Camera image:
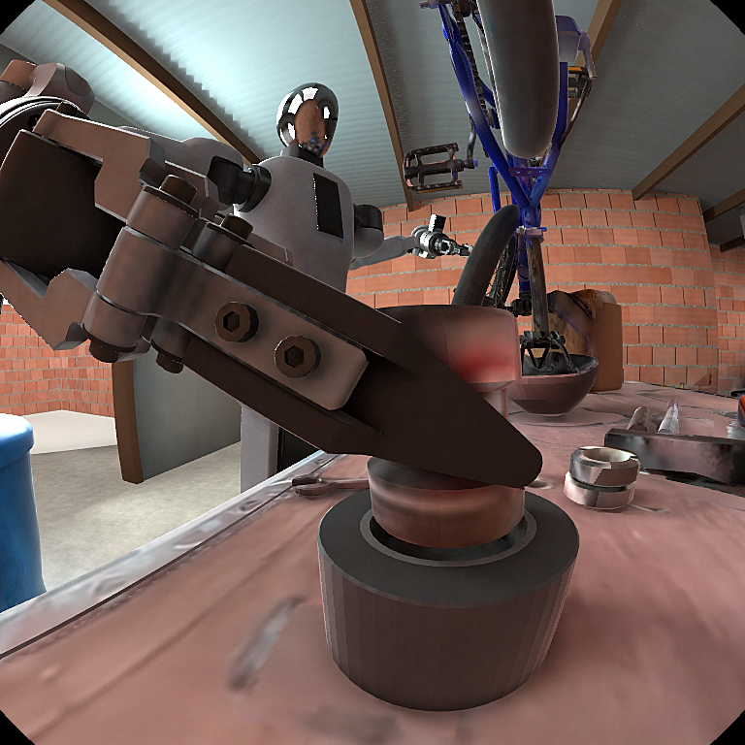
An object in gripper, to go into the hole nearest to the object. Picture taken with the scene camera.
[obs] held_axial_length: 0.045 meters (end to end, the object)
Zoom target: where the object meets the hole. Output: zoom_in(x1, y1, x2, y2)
zoom_in(300, 200, 680, 580)
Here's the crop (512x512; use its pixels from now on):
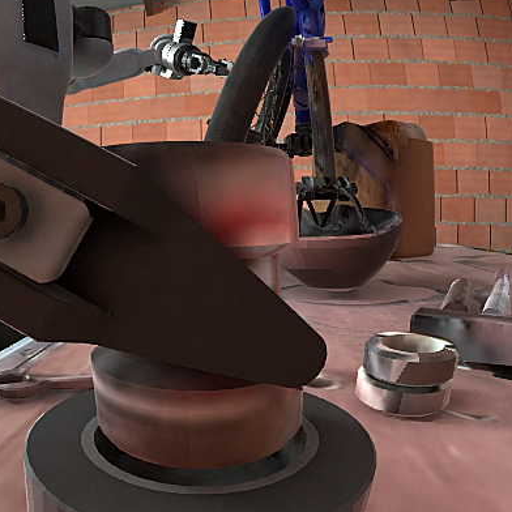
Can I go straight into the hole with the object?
Yes. It's lined up and straight, so push it straight in.
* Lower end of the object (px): (200, 421)
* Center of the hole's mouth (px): (201, 433)
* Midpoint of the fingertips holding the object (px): (278, 343)
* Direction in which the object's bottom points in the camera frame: [0.02, 1.00, 0.06]
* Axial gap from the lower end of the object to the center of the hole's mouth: 2 mm
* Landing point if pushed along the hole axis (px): (199, 432)
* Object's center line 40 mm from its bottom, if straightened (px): (206, 184)
